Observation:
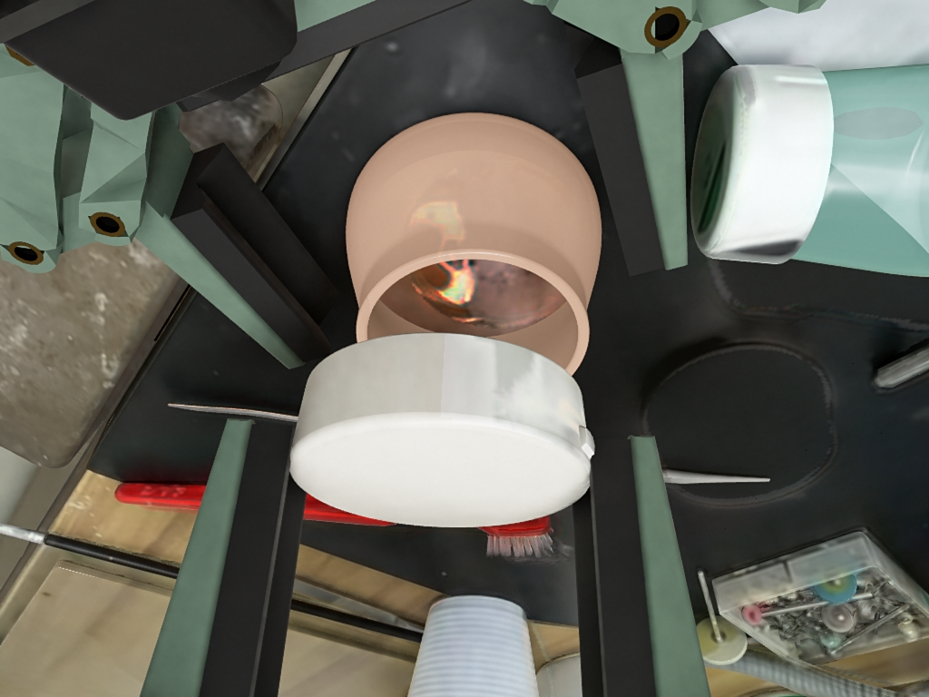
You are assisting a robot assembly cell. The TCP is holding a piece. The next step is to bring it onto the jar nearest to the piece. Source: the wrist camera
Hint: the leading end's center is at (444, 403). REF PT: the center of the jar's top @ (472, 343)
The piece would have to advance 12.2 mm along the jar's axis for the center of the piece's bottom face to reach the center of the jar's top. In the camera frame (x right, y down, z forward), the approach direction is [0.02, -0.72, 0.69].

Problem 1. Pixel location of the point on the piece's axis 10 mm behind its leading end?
(442, 448)

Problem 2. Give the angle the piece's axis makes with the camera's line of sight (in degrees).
64 degrees

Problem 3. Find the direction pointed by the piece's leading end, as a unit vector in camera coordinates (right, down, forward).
[0.03, -0.86, 0.51]

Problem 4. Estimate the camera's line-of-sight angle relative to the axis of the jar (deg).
46 degrees

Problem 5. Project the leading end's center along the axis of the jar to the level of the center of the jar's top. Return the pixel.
(446, 360)

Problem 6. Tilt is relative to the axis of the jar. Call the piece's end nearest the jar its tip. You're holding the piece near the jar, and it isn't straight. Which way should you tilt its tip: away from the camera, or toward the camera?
away

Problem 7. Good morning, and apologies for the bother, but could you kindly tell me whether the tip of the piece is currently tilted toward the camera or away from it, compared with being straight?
Toward

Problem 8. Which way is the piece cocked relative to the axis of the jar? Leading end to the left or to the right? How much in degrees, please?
Right, 1 degree

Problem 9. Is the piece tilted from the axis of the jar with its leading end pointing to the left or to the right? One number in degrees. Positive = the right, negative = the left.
1

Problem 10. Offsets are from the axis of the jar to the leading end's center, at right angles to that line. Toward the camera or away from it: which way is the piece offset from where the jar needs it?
Away

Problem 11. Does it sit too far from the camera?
Yes.
